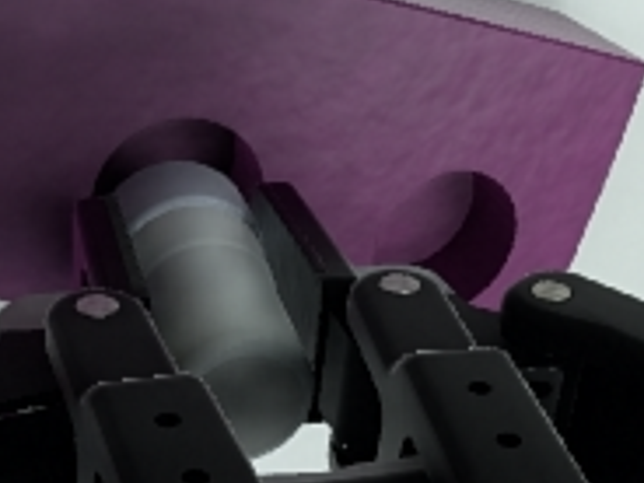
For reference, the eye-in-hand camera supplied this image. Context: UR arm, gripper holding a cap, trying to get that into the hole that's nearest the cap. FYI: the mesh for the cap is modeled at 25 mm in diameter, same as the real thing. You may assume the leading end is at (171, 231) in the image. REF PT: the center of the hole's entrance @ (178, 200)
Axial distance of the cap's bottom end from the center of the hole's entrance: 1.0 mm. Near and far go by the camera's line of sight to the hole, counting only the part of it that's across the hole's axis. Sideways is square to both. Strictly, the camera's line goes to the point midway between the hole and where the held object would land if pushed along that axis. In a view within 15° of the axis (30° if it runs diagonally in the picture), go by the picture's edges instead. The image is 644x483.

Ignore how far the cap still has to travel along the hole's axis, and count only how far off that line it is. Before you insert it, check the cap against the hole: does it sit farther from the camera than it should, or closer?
Farther
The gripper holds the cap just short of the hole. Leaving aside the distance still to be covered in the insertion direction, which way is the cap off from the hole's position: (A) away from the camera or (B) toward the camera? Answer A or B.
A
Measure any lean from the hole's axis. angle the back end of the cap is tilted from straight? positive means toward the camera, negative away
+2.8°
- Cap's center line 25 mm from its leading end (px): (202, 305)
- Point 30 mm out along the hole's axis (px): (223, 294)
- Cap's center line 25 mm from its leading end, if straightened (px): (206, 311)
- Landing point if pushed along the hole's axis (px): (170, 228)
